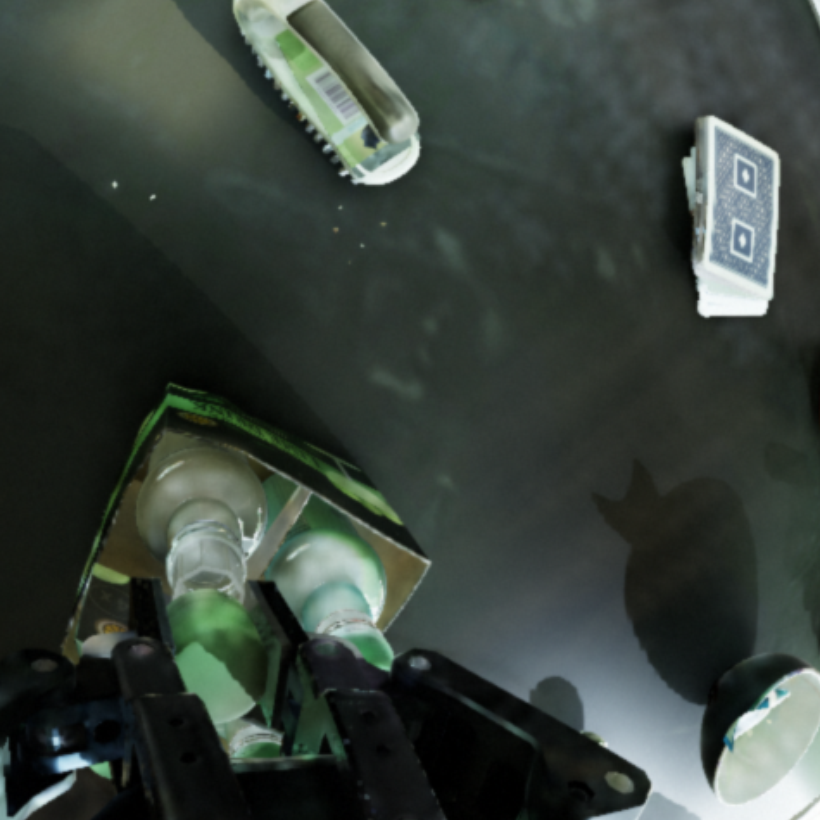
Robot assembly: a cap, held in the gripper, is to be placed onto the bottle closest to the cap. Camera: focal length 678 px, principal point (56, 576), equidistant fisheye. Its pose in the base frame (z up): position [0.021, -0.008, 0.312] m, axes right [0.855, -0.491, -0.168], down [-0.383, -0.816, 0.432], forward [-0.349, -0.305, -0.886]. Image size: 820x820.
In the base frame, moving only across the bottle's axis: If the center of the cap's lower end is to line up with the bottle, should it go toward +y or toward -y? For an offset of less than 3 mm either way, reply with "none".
none

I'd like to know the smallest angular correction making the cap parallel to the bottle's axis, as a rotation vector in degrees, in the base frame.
[0, -8, 0]

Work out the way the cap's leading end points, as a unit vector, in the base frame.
[-0.14, 0.00, -0.99]

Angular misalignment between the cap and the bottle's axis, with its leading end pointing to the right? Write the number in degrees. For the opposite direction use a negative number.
-7

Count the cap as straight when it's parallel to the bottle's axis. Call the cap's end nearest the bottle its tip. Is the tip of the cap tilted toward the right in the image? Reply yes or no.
no

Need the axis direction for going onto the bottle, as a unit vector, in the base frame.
[0.00, 0.00, -1.00]

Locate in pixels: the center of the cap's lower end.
(203, 634)

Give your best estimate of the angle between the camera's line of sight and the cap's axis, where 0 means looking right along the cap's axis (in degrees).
28°

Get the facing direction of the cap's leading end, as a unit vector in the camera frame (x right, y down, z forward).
[0.05, -0.37, 0.93]

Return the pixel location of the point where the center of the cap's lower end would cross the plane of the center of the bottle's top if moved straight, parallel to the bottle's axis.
(201, 600)
